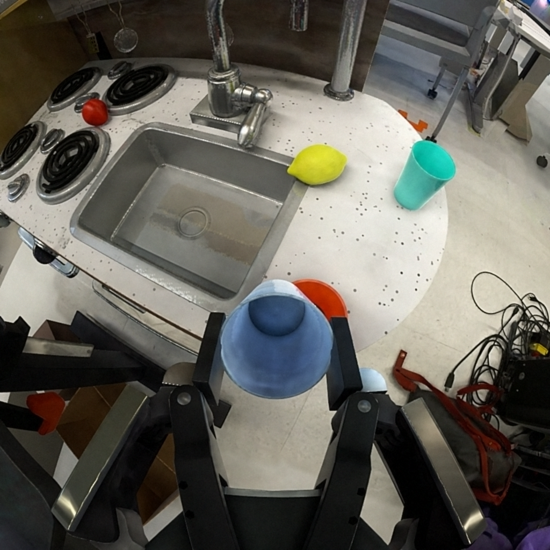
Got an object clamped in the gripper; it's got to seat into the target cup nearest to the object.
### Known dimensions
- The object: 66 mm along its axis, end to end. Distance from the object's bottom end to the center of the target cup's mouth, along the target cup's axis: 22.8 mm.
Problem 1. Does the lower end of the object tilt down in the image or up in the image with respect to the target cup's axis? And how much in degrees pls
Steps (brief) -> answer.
Lower end at [276, 308]
50 mm back along its center line: [276, 336]
If it were straight, that would be at [276, 289]
The difference has a component of 45.2 px down in the image
At about 2.13 px/mm, that's 45.2 / 2.13 = 21.2 mm
Its top leans asin(21.2 / 50) = 25° that way, so its lower end points up in the image
Answer: up, 25°

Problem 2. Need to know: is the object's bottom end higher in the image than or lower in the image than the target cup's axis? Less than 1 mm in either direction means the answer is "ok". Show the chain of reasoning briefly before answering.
Lower end at [276, 308], target cup at [308, 317]
Gap along the axis ≈ 22.8 mm
Pushed straight in, it lands at [276, 314]
Its miss has a component of 3.8 px up in the image
Scale that way ≈ 1.37 px/mm
Offset = 3.8 / 1.37 = 2.8 mm
Answer: higher
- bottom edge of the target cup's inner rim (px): [309, 355]
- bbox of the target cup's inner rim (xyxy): [271, 281, 345, 355]
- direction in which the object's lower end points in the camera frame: [0.01, -0.14, 0.99]
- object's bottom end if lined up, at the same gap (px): [312, 312]
